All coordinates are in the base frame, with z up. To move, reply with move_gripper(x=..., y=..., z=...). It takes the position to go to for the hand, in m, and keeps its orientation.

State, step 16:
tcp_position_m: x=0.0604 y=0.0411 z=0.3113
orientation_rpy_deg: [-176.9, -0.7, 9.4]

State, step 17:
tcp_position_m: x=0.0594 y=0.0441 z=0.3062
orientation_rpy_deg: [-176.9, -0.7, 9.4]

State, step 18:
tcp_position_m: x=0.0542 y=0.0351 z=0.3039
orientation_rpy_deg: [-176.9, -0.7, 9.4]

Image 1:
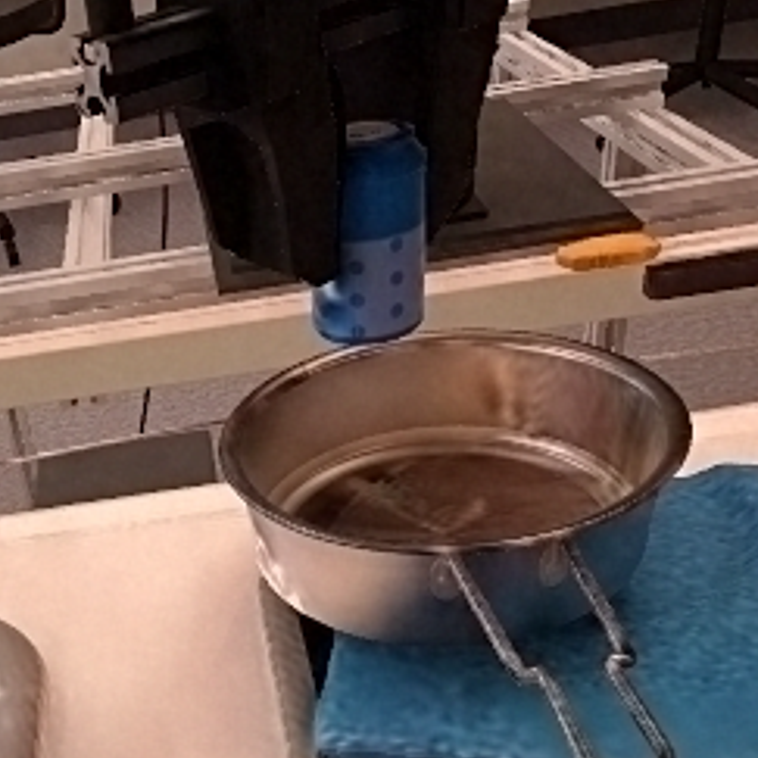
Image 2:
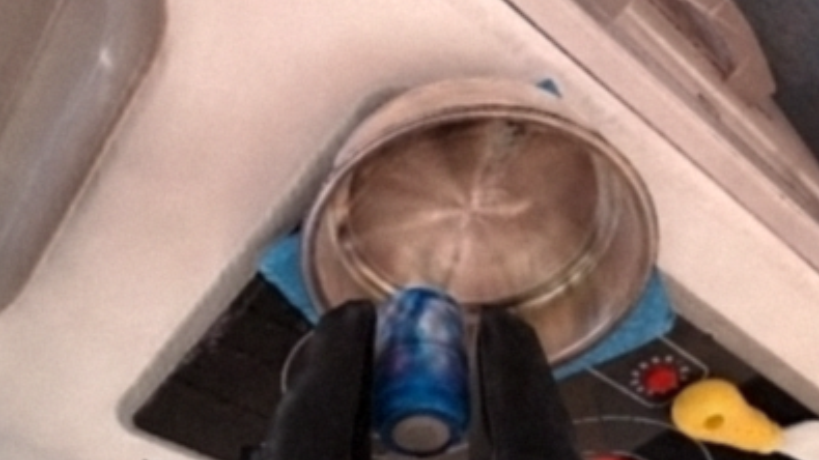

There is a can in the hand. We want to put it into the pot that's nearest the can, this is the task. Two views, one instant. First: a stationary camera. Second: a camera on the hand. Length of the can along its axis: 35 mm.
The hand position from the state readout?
x=0.0542 y=0.0351 z=0.3039
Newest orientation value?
[-176.9, -0.7, 9.4]
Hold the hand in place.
move_gripper(x=0.0542, y=0.0351, z=0.3039)
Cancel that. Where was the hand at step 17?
x=0.0594 y=0.0441 z=0.3062
